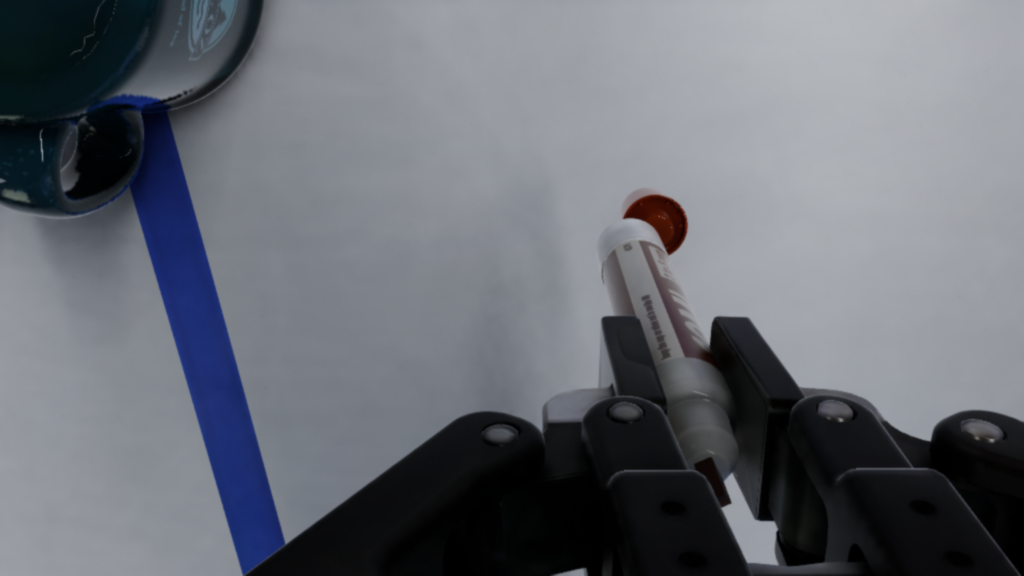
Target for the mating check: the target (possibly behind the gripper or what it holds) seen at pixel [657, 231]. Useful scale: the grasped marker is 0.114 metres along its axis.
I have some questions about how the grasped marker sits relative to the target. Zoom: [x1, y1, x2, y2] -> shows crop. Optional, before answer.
[560, 210, 700, 350]
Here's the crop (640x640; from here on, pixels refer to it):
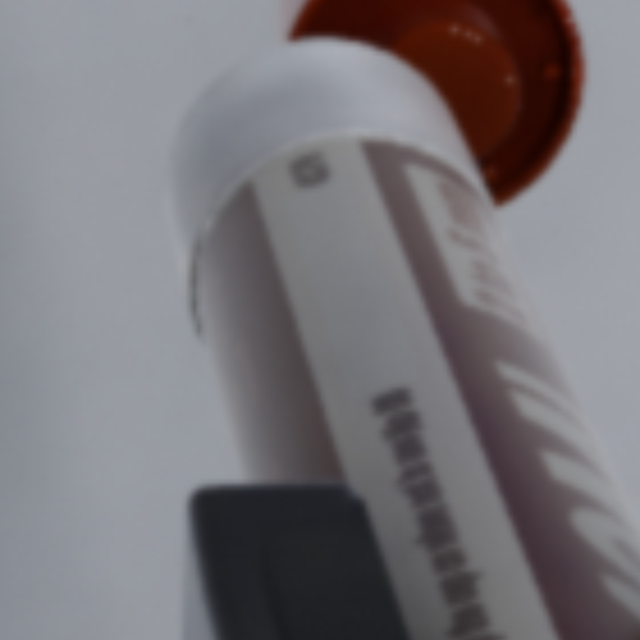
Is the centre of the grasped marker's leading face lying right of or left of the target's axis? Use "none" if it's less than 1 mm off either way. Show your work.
Leading end at (313, 179), target at (444, 98)
Gap along the axis ≈ 2.4 mm
Pushed straight on, it lands at (309, 169)
Its miss has a component of 132.0 px left
Scale that way ≈ 16.88 px/mm
Offset = 132.0 / 16.88 = 7.8 mm
=> Left
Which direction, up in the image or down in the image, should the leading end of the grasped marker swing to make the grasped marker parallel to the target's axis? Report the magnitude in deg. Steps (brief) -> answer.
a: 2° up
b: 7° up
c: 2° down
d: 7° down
Leading end at (313, 179)
50 mm back along its center line: (442, 538)
If it were straight, that would be at (416, 420)
The difference has a component of 120.1 px down in the image
At about 20.16 px/mm, that's 120.1 / 20.16 = 6.0 mm
Its tail end leans asin(6.0 / 50) = 7° that way, so its leading end points up in the image
=> d
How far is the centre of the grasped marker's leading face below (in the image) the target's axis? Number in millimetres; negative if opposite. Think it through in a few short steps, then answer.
Leading end at (313, 179), target at (444, 98)
Gap along the axis ≈ 2.4 mm
Pushed straight on, it lands at (309, 169)
Its miss has a component of 72.7 px down in the image
Scale that way ≈ 16.45 px/mm
Offset = 72.7 / 16.45 = 4.4 mm
=> 4.4
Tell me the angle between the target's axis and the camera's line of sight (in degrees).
14°
